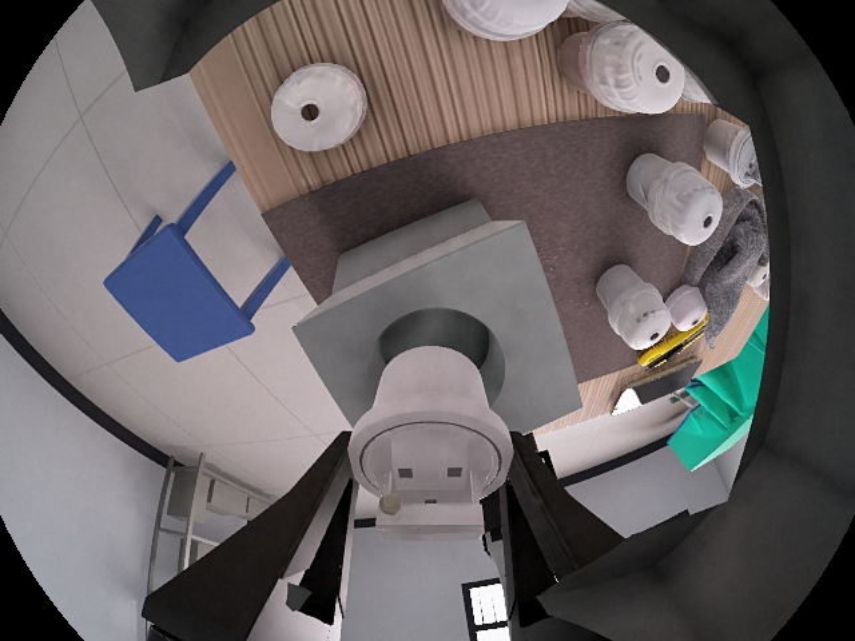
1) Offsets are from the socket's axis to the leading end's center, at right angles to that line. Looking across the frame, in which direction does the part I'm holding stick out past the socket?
To the left.
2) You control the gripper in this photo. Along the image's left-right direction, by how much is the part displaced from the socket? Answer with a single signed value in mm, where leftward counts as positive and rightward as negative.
+2.5 mm
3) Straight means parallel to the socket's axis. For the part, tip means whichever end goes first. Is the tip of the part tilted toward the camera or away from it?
toward
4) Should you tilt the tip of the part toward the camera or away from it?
away
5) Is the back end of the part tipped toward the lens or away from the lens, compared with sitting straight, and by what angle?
Away from the lens, 10.3°
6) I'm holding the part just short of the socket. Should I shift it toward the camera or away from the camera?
I should shift it toward the camera.
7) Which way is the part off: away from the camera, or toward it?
away
